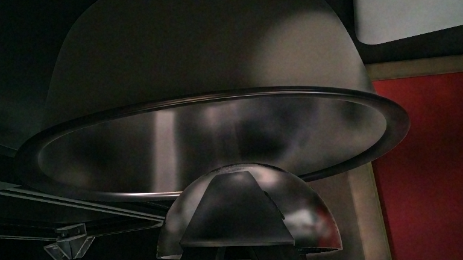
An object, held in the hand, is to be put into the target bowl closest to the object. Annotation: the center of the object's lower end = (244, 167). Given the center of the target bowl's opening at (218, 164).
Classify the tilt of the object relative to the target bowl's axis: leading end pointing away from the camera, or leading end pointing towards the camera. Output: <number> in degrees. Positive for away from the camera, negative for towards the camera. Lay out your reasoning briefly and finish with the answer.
If it were straight, the object would be seen about 77° from end-on
It's seen about 77° from end-on
Its rear end leans 77 - 77 = 0°
Answer: 0
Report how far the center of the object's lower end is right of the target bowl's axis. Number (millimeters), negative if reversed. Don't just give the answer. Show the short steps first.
Leading end at (244, 167), target bowl at (218, 164)
Gap along the axis ≈ 1.3 mm
Pushed straight in, it lands at (244, 164)
Its miss has a component of 25.6 px right
Scale that way ≈ 2.85 px/mm
Offset = 25.6 / 2.85 = 9.0 mm
Answer: +9.0
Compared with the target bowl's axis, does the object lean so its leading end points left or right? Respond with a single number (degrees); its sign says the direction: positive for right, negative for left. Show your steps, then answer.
Leading end at (244, 167)
10 mm back along its center line: (246, 195)
If it were straight, that would be at (248, 195)
The difference has a component of 2.1 px left
At about 2.87 px/mm, that's 2.1 / 2.87 = 0.7 mm
Its rear end leans asin(0.7 / 10) = 4° that way, so its leading end points right
Answer: +4
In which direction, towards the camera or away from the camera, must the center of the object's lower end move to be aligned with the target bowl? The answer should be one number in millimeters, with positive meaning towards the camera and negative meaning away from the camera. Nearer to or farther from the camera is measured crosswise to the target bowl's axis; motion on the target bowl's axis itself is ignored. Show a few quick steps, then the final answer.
Leading end at (244, 167), target bowl at (218, 164)
Gap along the axis ≈ 1.3 mm
Pushed straight in, it lands at (244, 164)
Its miss has a component of 3.4 px away from the camera
Scale that way ≈ 0.66 px/mm
Offset = 3.4 / 0.66 = 5.2 mm
Answer: +5.2
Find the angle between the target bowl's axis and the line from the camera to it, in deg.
76 deg
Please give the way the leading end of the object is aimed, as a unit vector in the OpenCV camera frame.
[-0.04, -0.95, 0.32]
